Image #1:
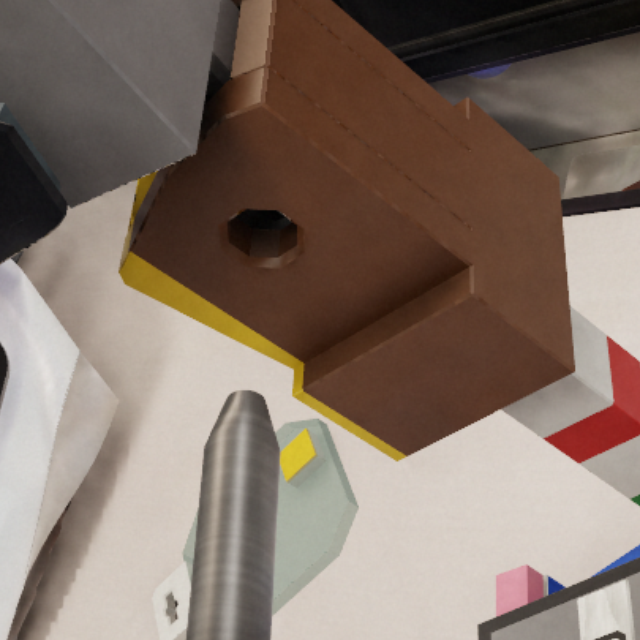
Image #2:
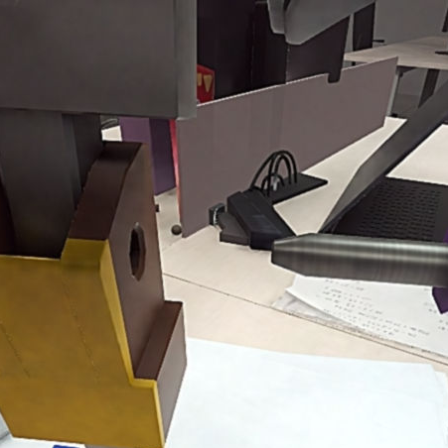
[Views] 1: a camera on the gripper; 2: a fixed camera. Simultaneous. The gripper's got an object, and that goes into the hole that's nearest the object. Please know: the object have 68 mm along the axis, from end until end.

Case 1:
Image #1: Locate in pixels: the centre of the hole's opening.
(261, 238)
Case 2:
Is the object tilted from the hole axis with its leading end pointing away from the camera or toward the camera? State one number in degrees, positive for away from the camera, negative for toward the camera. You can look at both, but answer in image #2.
-1
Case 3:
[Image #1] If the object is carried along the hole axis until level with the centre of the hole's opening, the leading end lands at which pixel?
(264, 226)
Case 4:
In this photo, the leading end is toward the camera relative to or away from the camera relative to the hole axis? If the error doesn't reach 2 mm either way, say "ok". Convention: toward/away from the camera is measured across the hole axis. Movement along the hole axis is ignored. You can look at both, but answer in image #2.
ok
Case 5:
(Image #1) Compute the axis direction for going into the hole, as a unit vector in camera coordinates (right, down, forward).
[0.00, -0.76, 0.65]
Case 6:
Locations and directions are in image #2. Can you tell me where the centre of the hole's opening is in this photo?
(137, 252)
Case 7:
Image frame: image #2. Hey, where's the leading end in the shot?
(271, 252)
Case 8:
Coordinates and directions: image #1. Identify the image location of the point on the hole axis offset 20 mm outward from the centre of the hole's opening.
(245, 389)
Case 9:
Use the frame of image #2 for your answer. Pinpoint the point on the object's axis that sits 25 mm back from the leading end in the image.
(421, 263)
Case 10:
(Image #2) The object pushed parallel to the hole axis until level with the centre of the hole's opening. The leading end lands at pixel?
(139, 242)
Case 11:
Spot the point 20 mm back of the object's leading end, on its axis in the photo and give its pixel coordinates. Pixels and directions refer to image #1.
(232, 588)
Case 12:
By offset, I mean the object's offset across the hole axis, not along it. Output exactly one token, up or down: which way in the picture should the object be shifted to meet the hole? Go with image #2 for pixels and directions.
down
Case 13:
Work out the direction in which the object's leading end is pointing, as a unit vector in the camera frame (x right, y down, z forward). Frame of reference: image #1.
[-0.02, -0.76, 0.65]
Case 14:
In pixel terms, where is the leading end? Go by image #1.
(246, 399)
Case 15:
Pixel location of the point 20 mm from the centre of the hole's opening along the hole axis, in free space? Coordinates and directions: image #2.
(255, 261)
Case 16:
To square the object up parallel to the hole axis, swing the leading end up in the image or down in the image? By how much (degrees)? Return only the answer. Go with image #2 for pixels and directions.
0 degrees
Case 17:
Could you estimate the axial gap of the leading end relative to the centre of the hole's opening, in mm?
22.6 mm
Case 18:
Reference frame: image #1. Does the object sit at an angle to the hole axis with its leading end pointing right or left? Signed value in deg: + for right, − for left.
-1
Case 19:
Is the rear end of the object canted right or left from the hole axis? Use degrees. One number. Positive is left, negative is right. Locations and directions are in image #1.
-1
